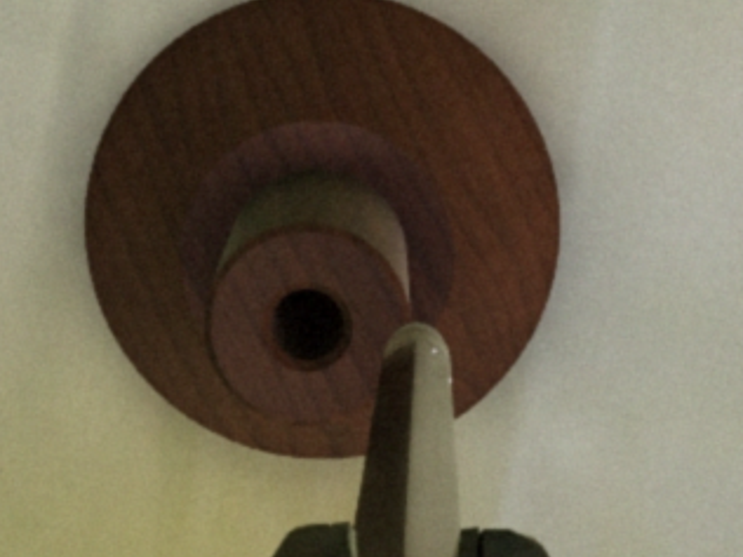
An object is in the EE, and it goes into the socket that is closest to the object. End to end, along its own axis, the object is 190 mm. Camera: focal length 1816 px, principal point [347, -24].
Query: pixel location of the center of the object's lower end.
[416, 350]

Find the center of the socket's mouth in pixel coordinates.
[306, 327]

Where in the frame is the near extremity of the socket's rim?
[308, 286]

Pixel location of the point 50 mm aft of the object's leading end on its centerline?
[413, 434]

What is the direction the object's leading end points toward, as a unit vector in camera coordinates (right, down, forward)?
[0.04, 0.06, 1.00]

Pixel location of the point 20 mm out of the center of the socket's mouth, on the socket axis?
[299, 374]

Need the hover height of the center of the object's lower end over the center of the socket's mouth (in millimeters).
16.5 mm

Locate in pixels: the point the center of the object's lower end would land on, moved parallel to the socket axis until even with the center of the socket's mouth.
[414, 313]

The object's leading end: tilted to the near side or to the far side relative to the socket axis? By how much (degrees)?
far side, 8 degrees

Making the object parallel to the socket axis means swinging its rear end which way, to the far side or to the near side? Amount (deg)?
far side, 8 degrees

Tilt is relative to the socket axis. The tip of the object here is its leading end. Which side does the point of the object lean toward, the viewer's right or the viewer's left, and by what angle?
The viewer's right, 2°

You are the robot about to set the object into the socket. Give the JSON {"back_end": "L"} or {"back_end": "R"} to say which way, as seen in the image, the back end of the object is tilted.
{"back_end": "L"}

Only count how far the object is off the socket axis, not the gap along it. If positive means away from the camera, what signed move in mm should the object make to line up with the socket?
+2.3 mm

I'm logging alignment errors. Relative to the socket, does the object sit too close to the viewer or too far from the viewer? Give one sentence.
It sits too close to the viewer.
